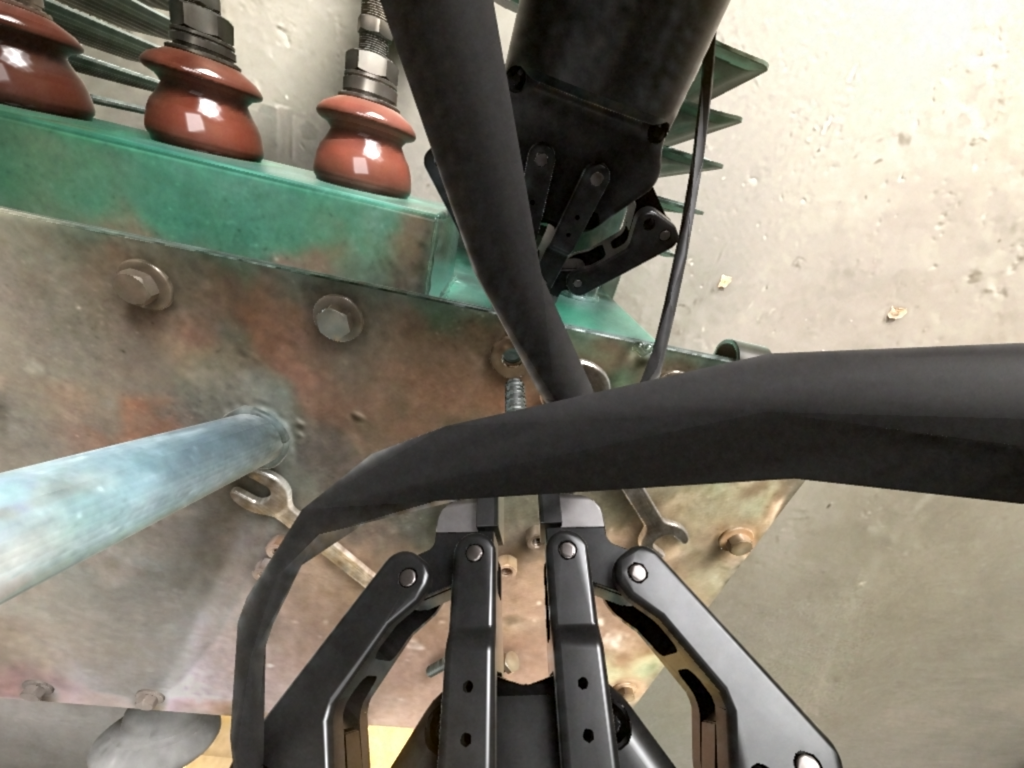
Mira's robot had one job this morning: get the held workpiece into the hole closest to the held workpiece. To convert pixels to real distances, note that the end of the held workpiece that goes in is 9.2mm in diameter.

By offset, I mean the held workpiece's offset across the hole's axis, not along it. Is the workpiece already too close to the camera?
No

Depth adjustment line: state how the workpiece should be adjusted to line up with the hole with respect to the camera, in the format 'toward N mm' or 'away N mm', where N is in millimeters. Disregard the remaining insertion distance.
toward 2 mm

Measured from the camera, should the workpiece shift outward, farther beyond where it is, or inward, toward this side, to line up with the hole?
Inward

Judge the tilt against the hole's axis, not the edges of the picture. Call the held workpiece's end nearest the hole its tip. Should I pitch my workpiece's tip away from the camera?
Yes.

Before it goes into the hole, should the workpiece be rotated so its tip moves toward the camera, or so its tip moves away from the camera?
It should be rotated so its tip moves away from the camera.
